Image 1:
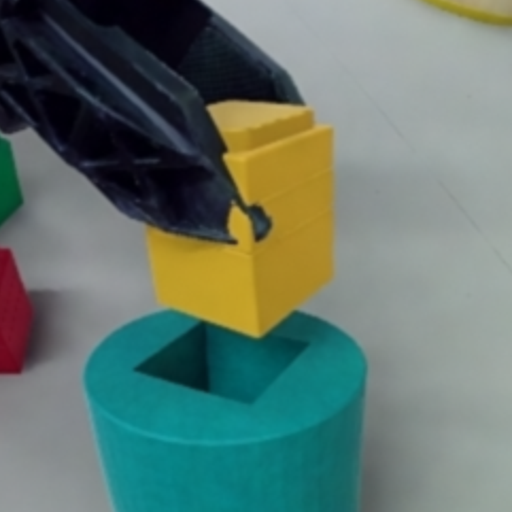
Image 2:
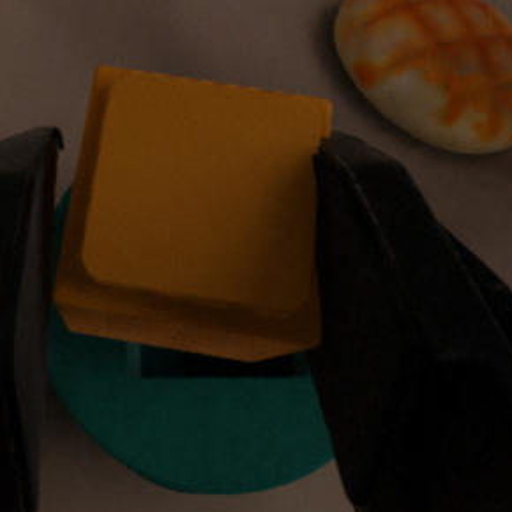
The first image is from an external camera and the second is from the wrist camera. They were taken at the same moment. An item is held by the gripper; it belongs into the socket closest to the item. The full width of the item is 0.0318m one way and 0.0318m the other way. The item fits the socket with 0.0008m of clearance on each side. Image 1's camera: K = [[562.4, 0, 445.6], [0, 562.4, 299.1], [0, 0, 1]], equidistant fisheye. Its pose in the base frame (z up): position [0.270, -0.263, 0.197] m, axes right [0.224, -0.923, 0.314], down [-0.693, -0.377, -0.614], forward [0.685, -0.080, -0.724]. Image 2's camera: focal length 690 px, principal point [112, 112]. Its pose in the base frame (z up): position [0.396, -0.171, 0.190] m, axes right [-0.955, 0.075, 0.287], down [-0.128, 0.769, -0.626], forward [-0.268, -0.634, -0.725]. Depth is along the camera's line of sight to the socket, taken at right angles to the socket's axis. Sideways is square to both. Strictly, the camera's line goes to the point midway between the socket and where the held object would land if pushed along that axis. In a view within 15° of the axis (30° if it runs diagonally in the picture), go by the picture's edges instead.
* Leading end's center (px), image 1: [246, 289]
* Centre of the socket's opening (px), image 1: [224, 356]
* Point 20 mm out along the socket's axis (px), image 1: [221, 279]
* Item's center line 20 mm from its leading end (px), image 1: [239, 212]
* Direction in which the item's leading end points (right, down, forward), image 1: [-0.08, 0.87, 0.49]
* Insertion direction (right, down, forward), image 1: [-0.12, 0.93, 0.35]
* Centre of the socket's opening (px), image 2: [211, 285]
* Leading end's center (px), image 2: [172, 252]
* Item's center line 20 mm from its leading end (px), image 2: [184, 227]
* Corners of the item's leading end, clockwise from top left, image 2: [98, 154], [269, 181], [255, 363], [67, 330]
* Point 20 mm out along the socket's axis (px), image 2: [210, 265]
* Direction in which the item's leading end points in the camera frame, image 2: [-0.01, 0.38, 0.93]
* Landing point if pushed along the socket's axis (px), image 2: [177, 269]
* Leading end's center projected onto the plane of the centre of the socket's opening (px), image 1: [247, 348]
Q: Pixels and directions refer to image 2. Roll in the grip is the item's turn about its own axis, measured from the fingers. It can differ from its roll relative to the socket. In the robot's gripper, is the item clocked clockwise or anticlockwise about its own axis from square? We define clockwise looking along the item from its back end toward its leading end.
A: Clockwise
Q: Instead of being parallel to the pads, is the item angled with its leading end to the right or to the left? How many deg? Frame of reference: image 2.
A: 0.0°
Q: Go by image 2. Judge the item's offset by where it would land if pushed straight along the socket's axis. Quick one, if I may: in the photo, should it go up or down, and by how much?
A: Down, 3 mm
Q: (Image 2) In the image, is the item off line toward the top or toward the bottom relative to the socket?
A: Toward the top
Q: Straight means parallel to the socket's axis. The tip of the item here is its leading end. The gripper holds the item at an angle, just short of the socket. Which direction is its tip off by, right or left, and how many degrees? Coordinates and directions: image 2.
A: Left, 8.6 degrees
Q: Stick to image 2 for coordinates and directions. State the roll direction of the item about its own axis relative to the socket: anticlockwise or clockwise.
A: Clockwise
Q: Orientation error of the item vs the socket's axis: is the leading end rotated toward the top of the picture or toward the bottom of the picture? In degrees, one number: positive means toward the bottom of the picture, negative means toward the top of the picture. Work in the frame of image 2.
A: -1.0
